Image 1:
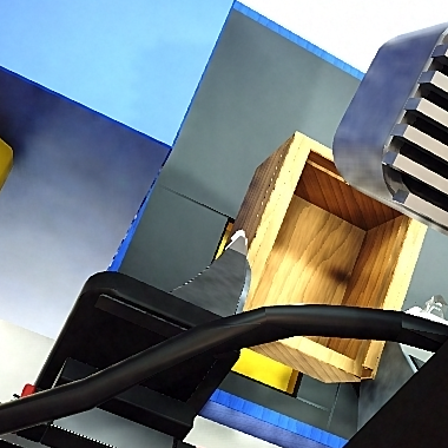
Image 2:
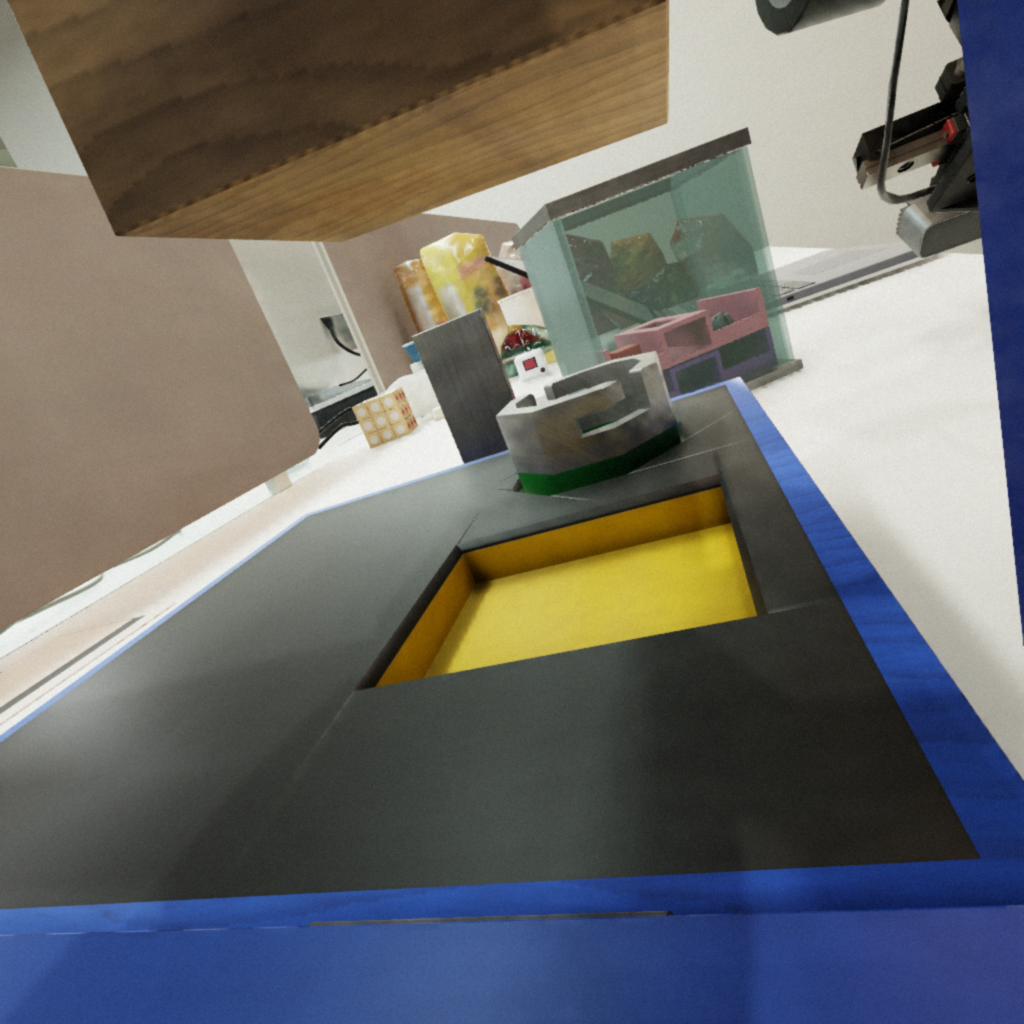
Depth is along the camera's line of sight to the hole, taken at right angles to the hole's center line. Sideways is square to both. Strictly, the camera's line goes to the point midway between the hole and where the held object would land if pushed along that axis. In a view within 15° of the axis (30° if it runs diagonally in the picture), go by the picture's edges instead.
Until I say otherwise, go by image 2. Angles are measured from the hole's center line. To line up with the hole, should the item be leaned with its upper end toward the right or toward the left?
Its upper end should be leaned toward the left.
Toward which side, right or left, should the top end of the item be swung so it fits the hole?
left
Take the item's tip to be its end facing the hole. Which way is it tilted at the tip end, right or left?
left
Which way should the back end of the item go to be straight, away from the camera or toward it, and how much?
Away from the camera, 1.8 degrees.
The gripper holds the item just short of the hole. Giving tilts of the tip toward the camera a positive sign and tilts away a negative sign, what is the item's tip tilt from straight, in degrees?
-1.8°
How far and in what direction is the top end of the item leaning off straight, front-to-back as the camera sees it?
1.8° toward the camera
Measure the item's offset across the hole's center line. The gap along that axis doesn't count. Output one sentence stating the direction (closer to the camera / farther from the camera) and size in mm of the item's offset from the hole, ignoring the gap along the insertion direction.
The item is 13.3 mm closer to the camera.
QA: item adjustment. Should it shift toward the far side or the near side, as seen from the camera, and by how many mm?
Far side, 13.3 mm
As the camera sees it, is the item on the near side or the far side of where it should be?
the near side
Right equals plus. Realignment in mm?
-3.2 mm
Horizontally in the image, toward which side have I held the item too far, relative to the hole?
The right.
